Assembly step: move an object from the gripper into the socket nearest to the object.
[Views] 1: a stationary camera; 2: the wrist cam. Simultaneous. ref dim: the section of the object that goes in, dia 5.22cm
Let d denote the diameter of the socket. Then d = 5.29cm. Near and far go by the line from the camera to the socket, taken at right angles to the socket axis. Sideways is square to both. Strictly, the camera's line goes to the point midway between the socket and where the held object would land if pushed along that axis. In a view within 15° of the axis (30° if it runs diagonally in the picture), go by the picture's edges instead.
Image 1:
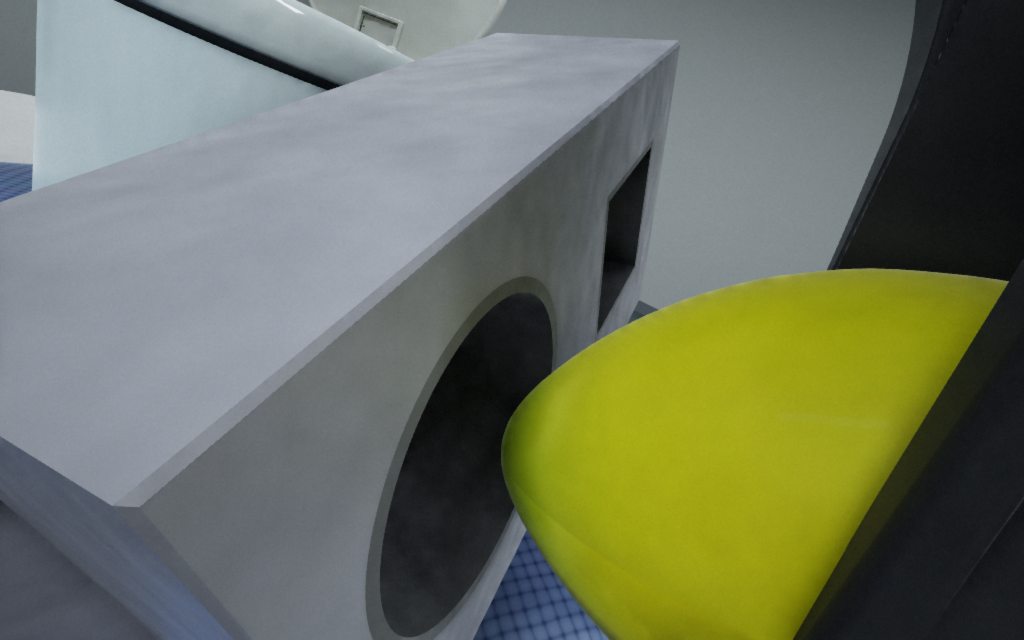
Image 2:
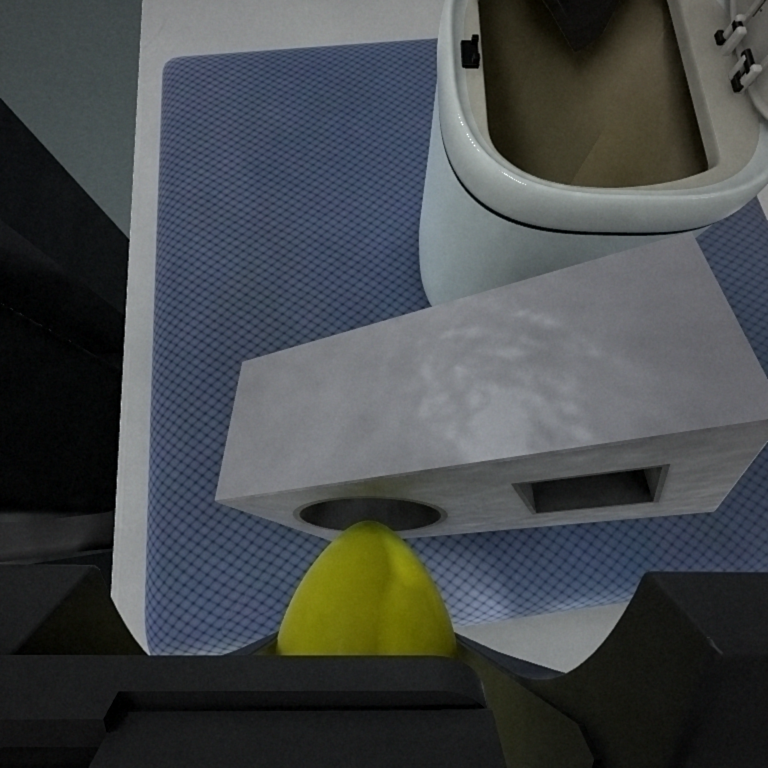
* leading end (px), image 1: (507, 442)
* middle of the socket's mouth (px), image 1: (488, 455)
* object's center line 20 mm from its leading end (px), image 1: (640, 467)
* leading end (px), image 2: (369, 523)
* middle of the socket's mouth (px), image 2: (370, 517)
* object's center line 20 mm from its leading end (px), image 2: (367, 580)
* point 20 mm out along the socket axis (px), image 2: (369, 575)
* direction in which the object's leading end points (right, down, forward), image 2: [0.00, -0.76, 0.64]
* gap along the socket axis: 2.8 mm
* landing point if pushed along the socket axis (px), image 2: (369, 515)
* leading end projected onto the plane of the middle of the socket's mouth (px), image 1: (491, 436)
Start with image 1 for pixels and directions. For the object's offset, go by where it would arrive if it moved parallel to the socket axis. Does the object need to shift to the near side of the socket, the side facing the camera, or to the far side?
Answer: far
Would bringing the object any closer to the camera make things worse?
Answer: Yes
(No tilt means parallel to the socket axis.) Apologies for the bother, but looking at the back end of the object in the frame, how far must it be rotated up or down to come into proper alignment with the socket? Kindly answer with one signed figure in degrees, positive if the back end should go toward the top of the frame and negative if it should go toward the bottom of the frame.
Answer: -8°
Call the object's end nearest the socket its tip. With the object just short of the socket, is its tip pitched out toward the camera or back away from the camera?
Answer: Back away from the camera
